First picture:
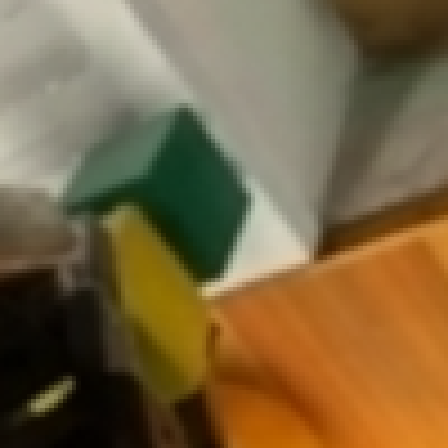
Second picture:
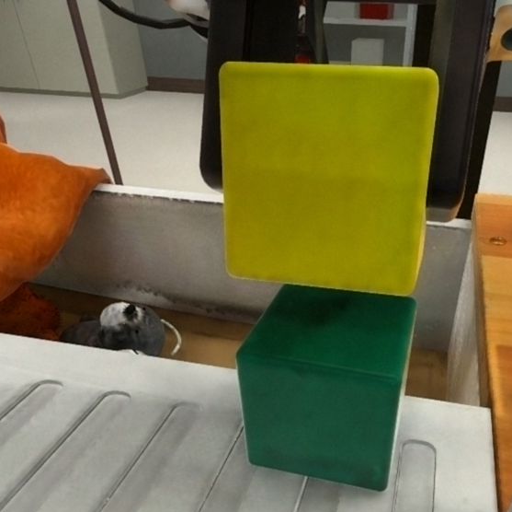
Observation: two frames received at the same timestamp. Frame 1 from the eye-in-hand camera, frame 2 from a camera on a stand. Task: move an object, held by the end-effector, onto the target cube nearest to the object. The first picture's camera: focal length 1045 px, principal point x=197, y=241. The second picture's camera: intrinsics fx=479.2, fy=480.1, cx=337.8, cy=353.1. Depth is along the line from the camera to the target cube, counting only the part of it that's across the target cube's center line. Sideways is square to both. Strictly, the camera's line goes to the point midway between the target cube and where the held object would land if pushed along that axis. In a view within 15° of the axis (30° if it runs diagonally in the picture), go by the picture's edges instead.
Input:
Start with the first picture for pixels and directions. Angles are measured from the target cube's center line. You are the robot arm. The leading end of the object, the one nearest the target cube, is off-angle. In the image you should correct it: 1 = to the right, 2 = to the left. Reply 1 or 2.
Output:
1
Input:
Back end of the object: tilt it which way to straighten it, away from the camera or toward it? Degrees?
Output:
Away from the camera, 13°
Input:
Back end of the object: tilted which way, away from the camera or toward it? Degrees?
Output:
Toward the camera, 13°
